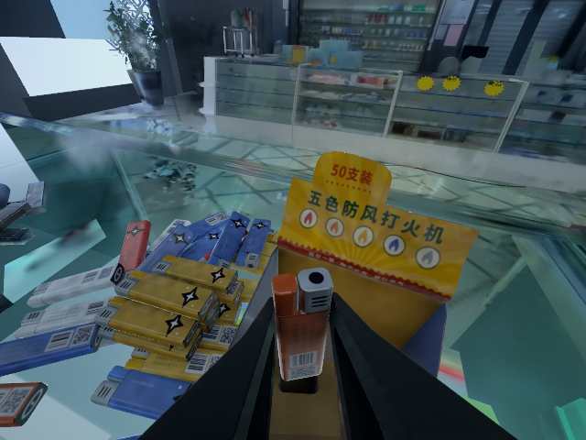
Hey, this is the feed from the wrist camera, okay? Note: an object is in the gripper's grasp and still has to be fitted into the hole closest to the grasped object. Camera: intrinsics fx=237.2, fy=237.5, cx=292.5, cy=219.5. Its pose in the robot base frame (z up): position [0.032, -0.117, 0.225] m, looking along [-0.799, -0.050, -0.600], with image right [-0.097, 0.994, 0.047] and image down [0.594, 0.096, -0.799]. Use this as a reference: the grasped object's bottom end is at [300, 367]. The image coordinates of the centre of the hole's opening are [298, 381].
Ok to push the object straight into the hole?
No. Tilt the object's back end 4 deg right, pivoting on its lower end. Twist it 11 deg clockwise, as seen from its back end. Then guide it straight in.

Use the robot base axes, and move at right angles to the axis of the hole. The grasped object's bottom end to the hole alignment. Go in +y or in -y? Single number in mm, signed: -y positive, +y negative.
0.1

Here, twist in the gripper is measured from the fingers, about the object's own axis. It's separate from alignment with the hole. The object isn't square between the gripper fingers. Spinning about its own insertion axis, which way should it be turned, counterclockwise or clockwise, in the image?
clockwise

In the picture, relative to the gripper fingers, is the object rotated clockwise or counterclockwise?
It's rotated counterclockwise.

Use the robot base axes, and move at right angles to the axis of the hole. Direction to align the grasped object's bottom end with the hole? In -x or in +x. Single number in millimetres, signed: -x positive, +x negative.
-0.3

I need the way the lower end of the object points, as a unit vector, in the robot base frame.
[0.00, 0.06, -1.00]

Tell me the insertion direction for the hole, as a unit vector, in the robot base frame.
[0.00, 0.00, -1.00]

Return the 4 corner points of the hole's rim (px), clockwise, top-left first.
[279, 369], [317, 371], [318, 394], [278, 391]

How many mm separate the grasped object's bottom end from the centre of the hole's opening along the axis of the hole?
21.4 mm

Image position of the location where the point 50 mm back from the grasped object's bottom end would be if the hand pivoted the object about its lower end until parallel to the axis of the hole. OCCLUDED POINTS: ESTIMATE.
[307, 323]

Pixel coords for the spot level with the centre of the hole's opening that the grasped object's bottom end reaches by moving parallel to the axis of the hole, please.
[298, 381]
